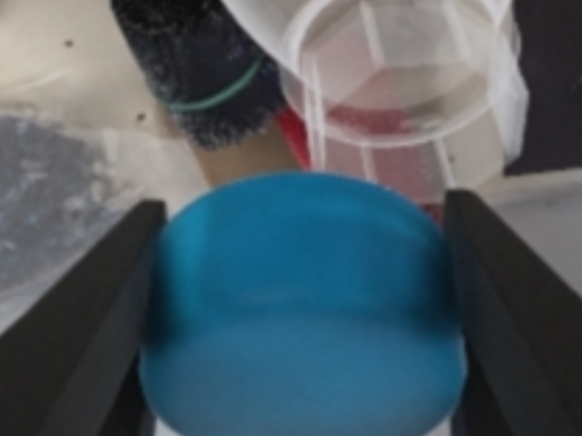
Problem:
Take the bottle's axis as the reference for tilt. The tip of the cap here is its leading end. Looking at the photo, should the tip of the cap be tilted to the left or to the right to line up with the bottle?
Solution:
To the left.
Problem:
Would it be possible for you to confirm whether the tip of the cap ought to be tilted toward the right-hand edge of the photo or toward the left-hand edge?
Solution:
It ought to be tilted toward the left-hand edge.
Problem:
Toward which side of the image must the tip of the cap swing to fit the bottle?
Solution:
Left
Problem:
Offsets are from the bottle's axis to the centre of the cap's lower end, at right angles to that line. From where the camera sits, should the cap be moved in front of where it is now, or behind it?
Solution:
in front
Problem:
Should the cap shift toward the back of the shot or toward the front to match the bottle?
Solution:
Toward the front
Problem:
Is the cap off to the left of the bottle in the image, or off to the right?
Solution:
It's off to the left.
